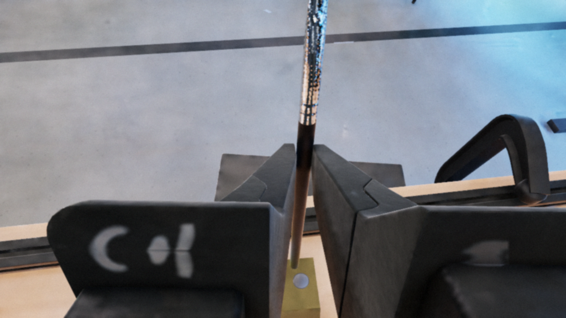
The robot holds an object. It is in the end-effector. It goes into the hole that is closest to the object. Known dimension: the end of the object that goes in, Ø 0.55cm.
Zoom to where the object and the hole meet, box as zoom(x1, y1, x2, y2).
zoom(240, 210, 340, 310)
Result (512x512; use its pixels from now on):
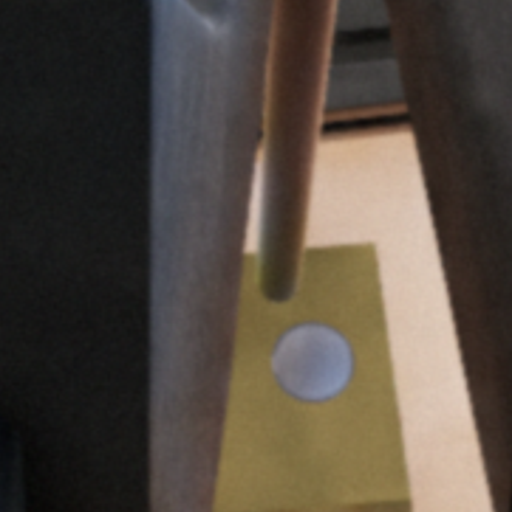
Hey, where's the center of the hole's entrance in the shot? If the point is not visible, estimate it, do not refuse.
[313, 361]
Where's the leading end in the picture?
[277, 286]
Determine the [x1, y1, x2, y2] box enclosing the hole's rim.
[275, 325, 351, 399]
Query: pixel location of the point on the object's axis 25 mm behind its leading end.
[287, 172]
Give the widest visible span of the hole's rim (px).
76
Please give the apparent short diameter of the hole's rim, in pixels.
74
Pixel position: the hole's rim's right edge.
[351, 359]
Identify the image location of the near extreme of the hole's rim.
[315, 399]
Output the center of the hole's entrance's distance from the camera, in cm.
19.1 cm
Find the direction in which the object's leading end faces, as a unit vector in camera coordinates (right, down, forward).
[-0.02, 0.72, 0.70]
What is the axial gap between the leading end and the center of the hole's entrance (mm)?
12.6
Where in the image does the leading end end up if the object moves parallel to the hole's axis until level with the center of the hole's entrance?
[281, 338]
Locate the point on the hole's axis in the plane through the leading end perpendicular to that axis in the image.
[310, 309]
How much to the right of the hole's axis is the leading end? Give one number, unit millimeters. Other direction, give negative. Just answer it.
-3.6
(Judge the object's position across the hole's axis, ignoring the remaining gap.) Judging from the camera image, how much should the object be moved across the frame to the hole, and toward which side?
3.6 mm toward the right
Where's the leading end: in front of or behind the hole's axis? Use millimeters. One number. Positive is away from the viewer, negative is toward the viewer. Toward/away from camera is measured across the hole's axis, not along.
2.9
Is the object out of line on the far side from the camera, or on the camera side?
On the far side from the camera, 2.9 mm.
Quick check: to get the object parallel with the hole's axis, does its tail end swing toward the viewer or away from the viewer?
Away
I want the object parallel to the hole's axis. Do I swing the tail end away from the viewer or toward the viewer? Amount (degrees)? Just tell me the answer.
2° away
